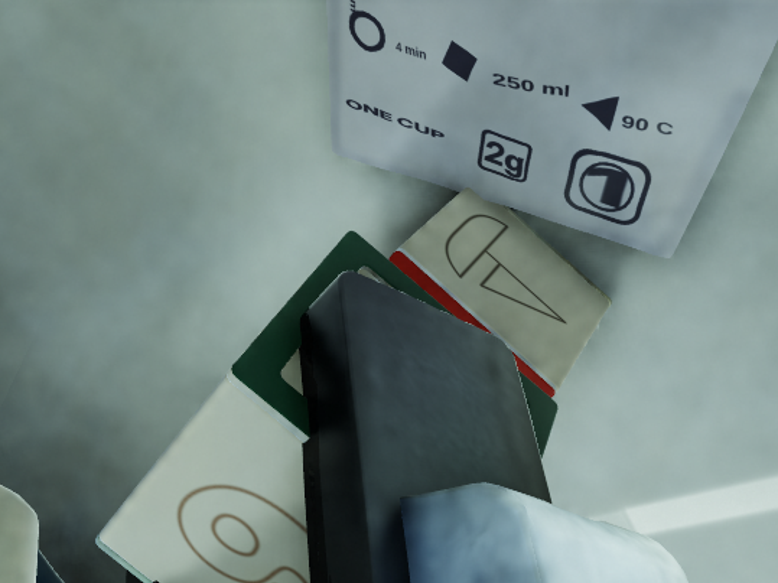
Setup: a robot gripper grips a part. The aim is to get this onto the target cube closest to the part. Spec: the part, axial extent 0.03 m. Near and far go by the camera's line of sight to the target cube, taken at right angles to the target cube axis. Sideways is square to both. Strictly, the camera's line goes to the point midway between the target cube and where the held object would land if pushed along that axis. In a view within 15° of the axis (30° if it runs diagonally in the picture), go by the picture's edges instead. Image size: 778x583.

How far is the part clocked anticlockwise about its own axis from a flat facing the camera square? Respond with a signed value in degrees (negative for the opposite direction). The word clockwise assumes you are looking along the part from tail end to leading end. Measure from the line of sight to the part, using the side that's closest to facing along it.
-11
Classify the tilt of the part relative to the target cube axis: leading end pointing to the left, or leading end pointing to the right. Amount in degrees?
left, 6°
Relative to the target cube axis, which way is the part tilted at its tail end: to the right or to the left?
right
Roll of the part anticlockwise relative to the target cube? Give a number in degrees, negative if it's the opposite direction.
-1
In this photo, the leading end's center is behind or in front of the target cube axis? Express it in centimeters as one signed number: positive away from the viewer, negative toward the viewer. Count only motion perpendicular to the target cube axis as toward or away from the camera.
-1.46
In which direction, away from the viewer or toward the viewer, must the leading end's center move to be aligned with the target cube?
away
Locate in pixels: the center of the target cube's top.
(417, 381)
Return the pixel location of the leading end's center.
(378, 396)
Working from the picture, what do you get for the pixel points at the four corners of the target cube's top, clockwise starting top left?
(395, 246), (558, 393), (436, 498), (295, 371)
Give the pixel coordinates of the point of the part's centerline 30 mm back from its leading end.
(276, 564)
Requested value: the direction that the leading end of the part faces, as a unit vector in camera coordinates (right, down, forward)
[0.36, -0.53, 0.77]
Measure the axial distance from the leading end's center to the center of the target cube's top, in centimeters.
2.59 cm
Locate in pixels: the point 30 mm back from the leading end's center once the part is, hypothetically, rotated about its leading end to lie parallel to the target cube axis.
(245, 551)
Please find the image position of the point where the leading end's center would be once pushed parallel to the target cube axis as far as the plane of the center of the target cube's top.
(457, 304)
